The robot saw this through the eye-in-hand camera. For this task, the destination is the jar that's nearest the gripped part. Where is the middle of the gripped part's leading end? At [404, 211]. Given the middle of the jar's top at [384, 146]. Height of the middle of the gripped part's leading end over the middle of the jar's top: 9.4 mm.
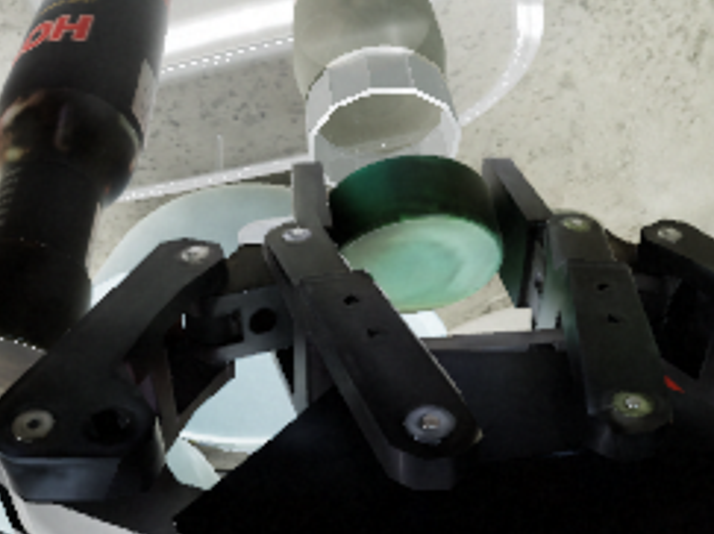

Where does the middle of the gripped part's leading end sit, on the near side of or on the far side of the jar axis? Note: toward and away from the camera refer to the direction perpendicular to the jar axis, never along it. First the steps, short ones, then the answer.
Leading end at [404, 211], jar at [384, 146]
Gap along the axis ≈ 9.4 mm
Pushed straight on, it lands at [400, 182]
Its miss has a component of 38.4 px to the far side
Scale that way ≈ 2.83 px/mm
Offset = 38.4 / 2.83 = 13.6 mm
Answer: far side
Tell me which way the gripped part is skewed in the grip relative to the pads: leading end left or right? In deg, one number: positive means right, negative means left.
0
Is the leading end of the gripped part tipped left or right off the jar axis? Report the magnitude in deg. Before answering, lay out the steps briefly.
Leading end at [404, 211]
10 mm back along its center line: [410, 244]
If it were straight, that would be at [410, 244]
The difference has a component of 0.1 px right
At about 4.3 px/mm, that's 0.1 / 4.3 = 0.0 mm
Its back end leans asin(0.0 / 10) = 0° that way
Answer: 0°
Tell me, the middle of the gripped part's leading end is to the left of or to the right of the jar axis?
right
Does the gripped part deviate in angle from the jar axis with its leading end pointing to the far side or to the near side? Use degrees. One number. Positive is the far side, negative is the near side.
-1
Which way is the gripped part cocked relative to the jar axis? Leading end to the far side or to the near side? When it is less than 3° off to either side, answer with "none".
none
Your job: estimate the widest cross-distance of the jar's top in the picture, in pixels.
154 px
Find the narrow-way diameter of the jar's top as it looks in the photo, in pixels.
109 px
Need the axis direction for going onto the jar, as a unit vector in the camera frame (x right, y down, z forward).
[0.00, -0.73, 0.68]
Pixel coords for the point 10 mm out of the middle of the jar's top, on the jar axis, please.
[390, 177]
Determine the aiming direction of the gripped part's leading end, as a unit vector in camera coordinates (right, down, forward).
[0.00, -0.75, 0.66]
